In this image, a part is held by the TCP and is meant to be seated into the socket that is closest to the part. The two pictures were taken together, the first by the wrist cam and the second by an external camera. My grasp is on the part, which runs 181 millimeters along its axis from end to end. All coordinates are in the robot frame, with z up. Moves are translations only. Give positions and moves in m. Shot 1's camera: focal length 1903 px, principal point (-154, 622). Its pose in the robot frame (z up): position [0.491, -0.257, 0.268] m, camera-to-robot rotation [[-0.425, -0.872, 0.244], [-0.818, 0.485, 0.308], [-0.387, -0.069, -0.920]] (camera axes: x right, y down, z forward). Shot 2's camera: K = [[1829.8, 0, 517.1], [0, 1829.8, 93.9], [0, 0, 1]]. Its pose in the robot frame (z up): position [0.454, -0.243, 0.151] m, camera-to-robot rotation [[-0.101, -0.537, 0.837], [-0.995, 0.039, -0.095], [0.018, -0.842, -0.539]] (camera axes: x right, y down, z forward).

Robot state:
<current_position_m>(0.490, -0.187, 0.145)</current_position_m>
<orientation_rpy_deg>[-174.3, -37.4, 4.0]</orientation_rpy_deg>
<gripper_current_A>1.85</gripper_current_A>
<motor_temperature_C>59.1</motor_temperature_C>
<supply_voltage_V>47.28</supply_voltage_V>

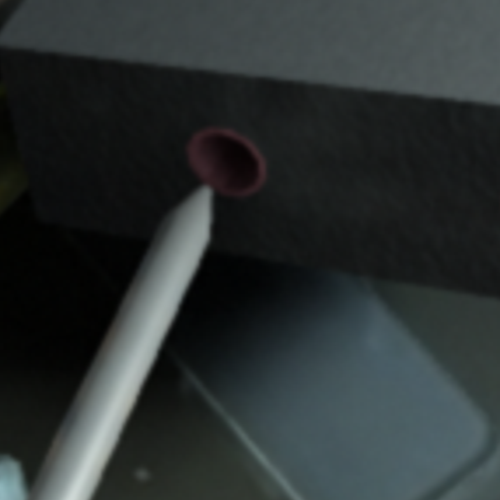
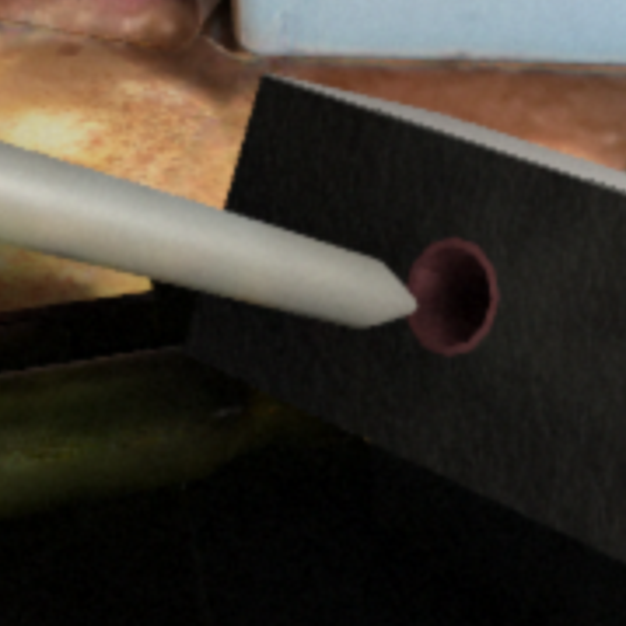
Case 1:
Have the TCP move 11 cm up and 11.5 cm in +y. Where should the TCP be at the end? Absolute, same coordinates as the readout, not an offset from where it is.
(0.490, -0.072, 0.255)
